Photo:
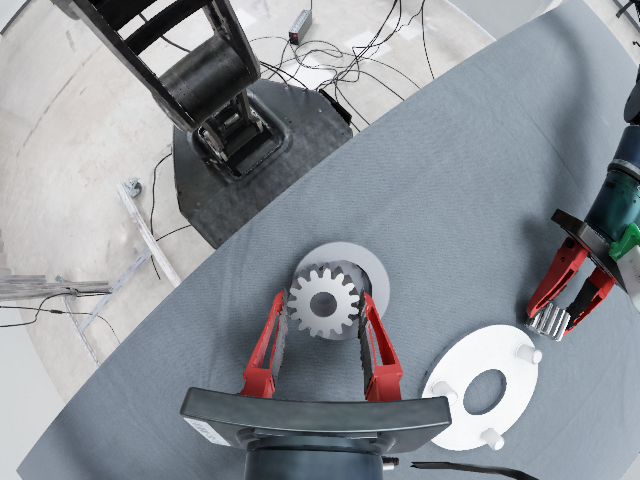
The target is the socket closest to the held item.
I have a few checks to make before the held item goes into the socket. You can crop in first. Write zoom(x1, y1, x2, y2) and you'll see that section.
zoom(200, 210, 370, 380)
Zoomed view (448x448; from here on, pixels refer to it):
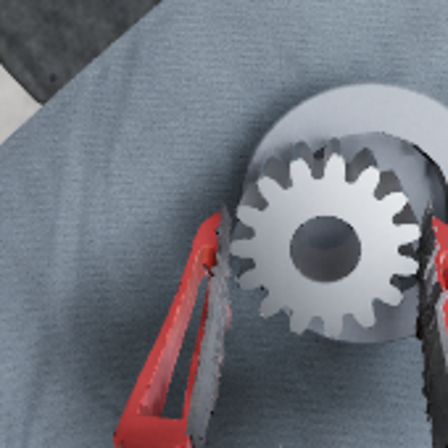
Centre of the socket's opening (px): (370, 216)
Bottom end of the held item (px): (325, 220)
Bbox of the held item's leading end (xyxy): [240, 138, 408, 299]
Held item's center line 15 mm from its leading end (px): (325, 236)
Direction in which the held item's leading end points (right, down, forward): [0.01, -0.06, 1.00]
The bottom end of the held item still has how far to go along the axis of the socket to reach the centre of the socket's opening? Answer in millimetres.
Hard to tell from nearly end-on: roughly 0 to 9 mm. A side view would settle it.
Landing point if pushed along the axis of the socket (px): (325, 218)
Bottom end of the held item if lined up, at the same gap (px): (371, 218)
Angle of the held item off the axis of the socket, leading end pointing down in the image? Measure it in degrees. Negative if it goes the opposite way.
-7.9
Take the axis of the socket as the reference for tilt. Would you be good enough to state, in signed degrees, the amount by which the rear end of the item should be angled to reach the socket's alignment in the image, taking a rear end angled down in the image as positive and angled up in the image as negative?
-7.9°
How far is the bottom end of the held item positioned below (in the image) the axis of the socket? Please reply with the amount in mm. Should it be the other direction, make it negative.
0.6
